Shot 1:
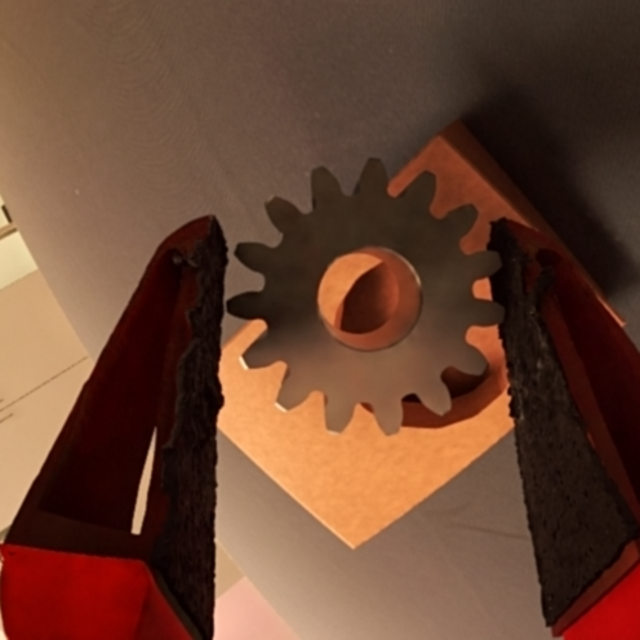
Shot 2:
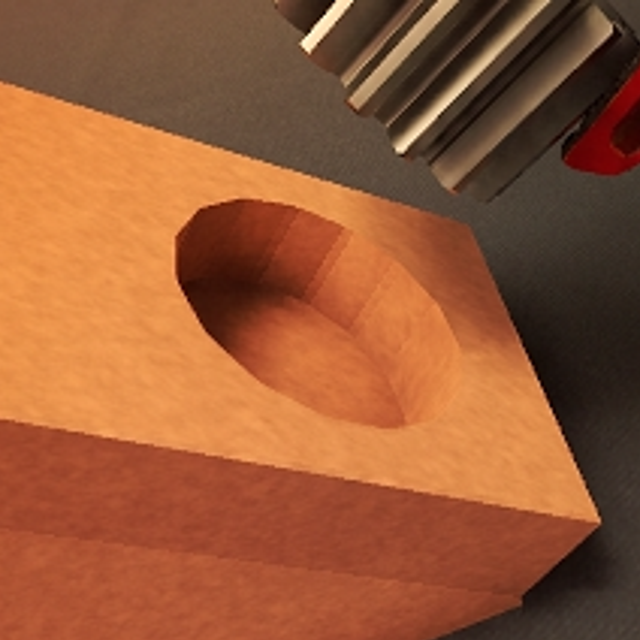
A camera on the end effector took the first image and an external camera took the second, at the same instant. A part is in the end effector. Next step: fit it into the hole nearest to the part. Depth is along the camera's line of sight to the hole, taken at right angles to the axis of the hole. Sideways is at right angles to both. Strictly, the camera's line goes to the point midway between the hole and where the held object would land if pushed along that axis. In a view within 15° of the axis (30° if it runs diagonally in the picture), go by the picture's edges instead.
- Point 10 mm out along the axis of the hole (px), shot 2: (360, 248)

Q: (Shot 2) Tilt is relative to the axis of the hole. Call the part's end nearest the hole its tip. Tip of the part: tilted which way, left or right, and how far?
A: 13° to the left

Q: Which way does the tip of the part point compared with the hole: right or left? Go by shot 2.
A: Left
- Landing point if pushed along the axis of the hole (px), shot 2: (312, 213)
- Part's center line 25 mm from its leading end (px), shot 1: (369, 299)

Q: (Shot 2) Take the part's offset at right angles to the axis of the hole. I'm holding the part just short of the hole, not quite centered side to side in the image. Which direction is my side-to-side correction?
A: Rightward.

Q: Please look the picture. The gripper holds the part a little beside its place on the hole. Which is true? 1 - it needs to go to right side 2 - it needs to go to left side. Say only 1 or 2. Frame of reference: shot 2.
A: 1
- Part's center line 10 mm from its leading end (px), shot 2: (440, 25)
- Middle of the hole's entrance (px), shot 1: (426, 343)
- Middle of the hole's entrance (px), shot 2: (324, 305)

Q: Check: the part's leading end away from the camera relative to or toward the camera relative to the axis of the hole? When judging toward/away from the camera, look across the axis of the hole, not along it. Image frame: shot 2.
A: Away

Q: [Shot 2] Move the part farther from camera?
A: No
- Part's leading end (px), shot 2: (385, 85)
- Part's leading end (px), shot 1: (358, 293)
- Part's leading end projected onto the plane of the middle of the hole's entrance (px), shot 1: (369, 270)

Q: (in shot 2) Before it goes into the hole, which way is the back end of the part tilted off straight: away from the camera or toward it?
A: The back end is tilted 9° away from the camera.

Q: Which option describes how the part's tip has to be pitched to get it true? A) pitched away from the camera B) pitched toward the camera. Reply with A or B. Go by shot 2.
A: A
